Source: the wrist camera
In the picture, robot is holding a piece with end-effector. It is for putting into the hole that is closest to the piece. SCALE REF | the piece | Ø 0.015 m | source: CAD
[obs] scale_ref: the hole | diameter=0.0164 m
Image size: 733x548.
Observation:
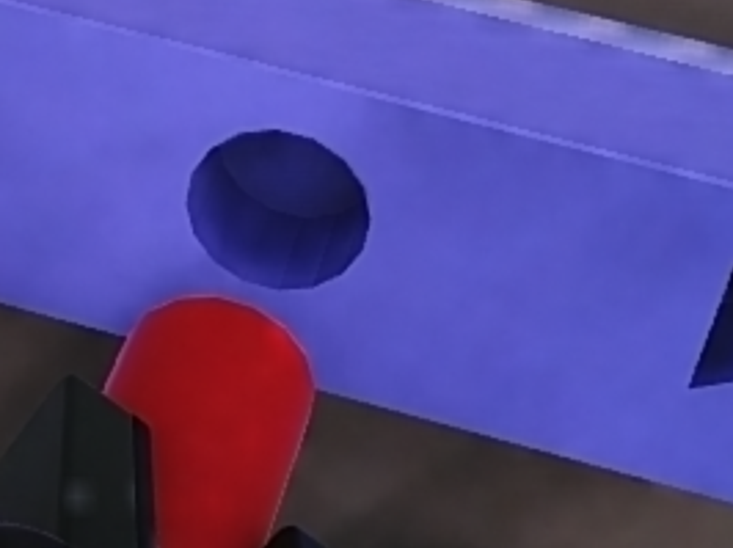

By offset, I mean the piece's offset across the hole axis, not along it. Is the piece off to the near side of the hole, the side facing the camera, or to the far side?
near
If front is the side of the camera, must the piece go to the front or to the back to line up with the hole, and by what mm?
To the back, 4.1 mm.
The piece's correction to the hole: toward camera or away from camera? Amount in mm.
Away from camera, 4.1 mm.
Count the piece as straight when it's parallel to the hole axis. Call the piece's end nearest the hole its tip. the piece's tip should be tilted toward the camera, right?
no
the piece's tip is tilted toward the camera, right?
yes
